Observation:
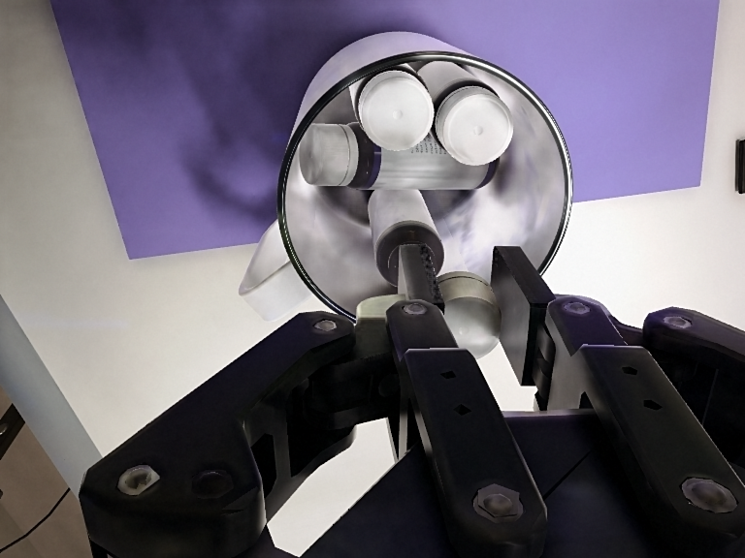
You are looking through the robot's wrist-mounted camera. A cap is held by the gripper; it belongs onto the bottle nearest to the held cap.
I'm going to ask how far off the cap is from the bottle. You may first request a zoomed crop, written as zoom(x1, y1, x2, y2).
zoom(310, 170, 500, 360)
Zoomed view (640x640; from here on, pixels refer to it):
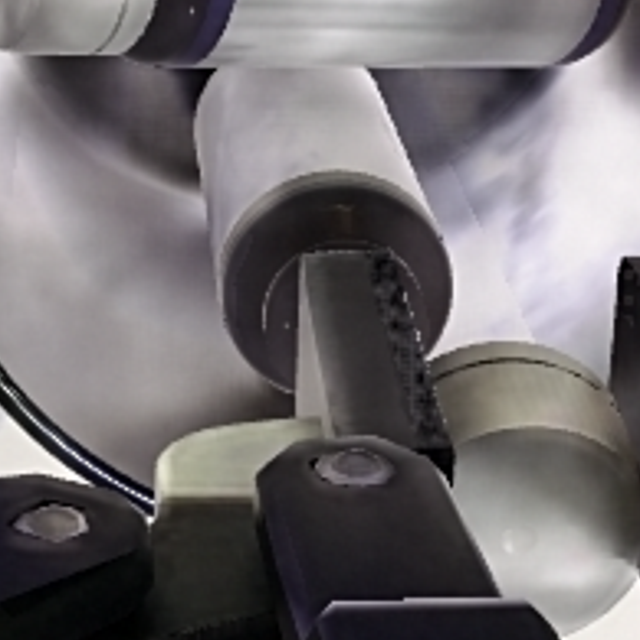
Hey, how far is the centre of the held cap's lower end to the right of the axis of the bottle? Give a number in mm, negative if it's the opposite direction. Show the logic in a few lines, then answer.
Leading end at (492, 452), bottle at (348, 331)
Gap along the axis ≈ 35.3 mm
Pushed straight on, it lands at (430, 292)
Its miss has a component of 90.6 px right
Scale that way ≈ 10.22 px/mm
Offset = 90.6 / 10.22 = 8.9 mm
=> 8.9
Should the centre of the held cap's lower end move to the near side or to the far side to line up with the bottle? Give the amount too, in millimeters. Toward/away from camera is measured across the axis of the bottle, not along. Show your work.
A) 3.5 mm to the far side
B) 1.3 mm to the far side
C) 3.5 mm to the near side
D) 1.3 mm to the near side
Leading end at (492, 452), bottle at (348, 331)
Gap along the axis ≈ 35.3 mm
Pushed straight on, it lands at (430, 292)
Its miss has a component of 11.6 px to the near side
Scale that way ≈ 9.22 px/mm
Offset = 11.6 / 9.22 = 1.3 mm
=> B
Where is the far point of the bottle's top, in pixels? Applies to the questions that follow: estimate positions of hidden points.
(371, 400)
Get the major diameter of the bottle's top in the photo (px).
164
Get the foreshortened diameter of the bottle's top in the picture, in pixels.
147
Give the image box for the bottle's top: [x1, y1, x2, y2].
[266, 256, 429, 404]
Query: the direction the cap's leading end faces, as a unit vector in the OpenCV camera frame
[-0.04, -0.48, 0.87]
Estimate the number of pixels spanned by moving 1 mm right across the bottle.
10.2
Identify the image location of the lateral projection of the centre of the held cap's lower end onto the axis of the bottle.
(395, 497)
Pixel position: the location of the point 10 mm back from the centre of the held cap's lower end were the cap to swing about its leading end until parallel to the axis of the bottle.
(515, 509)
